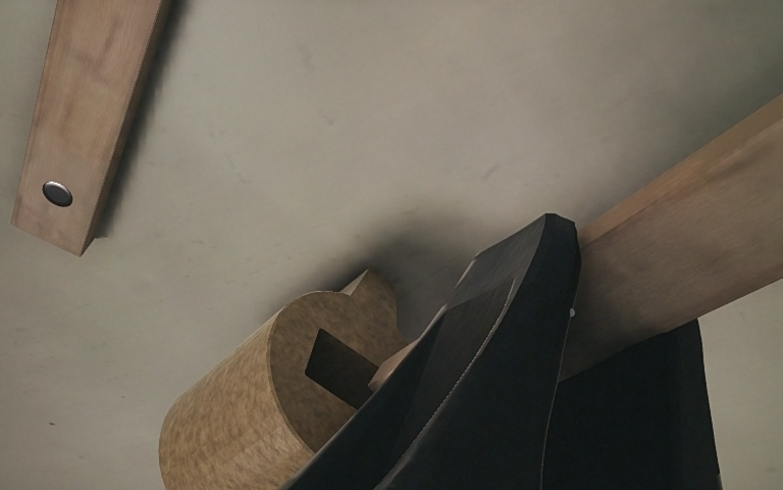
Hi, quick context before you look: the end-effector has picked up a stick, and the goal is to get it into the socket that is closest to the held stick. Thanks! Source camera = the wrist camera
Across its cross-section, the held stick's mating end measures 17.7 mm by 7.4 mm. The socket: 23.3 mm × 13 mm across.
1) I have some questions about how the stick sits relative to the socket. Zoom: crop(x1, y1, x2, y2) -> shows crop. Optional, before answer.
crop(240, 180, 550, 490)
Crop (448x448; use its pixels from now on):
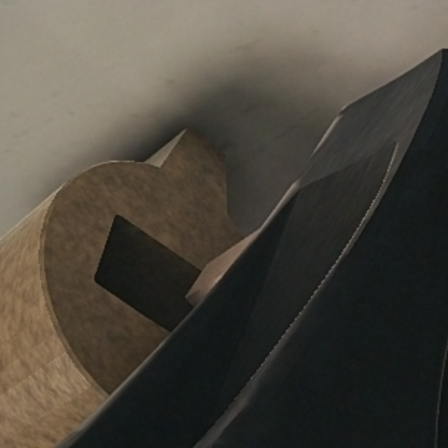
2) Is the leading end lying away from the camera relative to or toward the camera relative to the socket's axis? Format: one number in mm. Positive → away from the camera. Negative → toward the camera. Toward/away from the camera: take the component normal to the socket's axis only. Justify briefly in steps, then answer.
Leading end at (240, 321), socket at (169, 289)
Gap along the axis ≈ 4.6 mm
Pushed straight in, it lands at (220, 333)
Its miss has a component of 21.3 px away from the camera
Scale that way ≈ 4.82 px/mm
Offset = 21.3 / 4.82 = 4.4 mm
Answer: 4.4
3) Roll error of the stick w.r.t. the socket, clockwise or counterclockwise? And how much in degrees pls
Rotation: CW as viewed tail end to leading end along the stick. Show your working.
Across its leading end, its midline runs from (195, 280) to (286, 361)
Matched to the socket, that would run from (189, 291) to (290, 349)
So it's rolled about 13° clockwise
Answer: 13° clockwise
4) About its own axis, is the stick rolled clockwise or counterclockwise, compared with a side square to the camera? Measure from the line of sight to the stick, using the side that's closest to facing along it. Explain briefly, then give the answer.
Across its leading end, its midline runs from (195, 280) to (286, 361)
Square to the camera, that would run from (211, 266) to (271, 376)
So it's rolled about 24° counterclockwise
Answer: counterclockwise
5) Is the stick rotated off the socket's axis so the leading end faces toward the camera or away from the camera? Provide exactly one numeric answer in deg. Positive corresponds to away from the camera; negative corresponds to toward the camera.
12
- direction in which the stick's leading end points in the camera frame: [-0.50, 0.45, 0.74]
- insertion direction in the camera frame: [-0.63, 0.51, 0.58]
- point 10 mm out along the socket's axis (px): (212, 259)
